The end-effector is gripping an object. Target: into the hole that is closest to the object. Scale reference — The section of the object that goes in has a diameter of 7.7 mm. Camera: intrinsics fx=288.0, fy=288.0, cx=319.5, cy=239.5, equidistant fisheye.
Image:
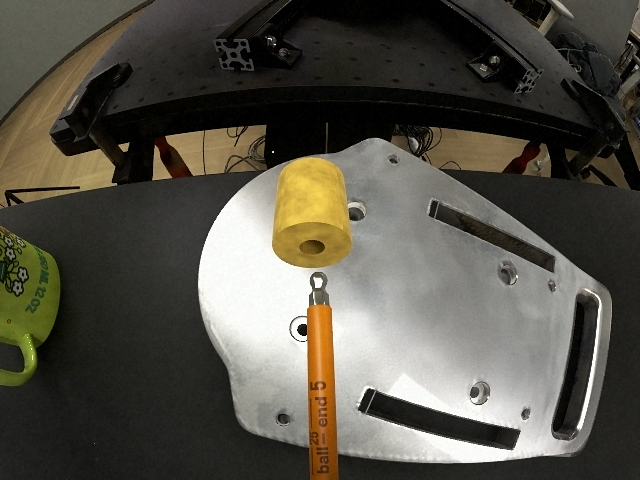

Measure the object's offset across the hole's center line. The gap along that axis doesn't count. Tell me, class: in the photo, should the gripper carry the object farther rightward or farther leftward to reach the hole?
It should carry it farther leftward.
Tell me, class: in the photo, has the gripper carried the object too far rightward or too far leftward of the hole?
It has carried it too far rightward.
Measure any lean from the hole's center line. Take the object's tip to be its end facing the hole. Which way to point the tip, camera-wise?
Away from the camera.
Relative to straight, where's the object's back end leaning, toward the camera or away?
It's leaning away from the camera.
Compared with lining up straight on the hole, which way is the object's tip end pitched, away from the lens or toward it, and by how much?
Toward the lens, 4.5°
